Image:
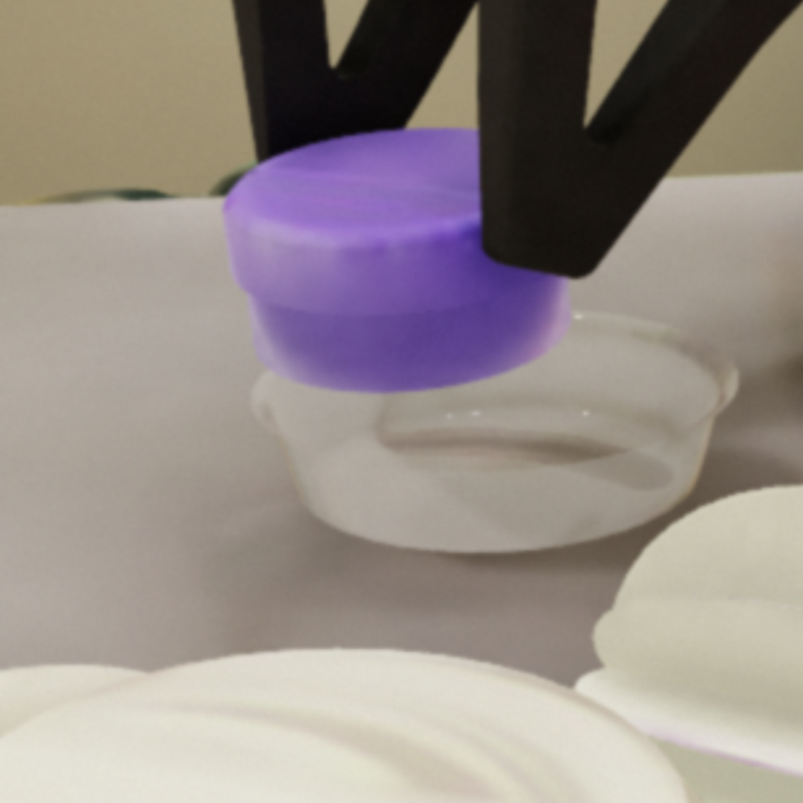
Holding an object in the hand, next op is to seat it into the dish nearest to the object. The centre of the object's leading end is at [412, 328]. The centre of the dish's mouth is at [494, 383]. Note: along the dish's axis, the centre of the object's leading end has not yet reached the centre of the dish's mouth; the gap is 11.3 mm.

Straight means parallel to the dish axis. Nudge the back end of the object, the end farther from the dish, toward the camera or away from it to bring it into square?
Away from it

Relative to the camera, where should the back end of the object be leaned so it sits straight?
Away from the camera

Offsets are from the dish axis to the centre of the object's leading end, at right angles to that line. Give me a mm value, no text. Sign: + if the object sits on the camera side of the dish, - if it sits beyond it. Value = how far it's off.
11.0

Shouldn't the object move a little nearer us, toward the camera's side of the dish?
No

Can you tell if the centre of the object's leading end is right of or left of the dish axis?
left

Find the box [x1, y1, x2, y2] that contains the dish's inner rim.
[266, 314, 724, 466]

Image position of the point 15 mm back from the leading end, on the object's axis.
[399, 207]

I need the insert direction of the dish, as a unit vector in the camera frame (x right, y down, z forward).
[0.05, 0.95, 0.31]

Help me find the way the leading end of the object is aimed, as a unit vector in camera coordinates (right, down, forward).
[0.08, 0.92, 0.38]

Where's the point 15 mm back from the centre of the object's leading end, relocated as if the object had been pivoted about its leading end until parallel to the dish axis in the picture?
[405, 204]

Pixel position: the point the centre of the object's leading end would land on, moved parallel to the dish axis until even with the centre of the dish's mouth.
[417, 418]
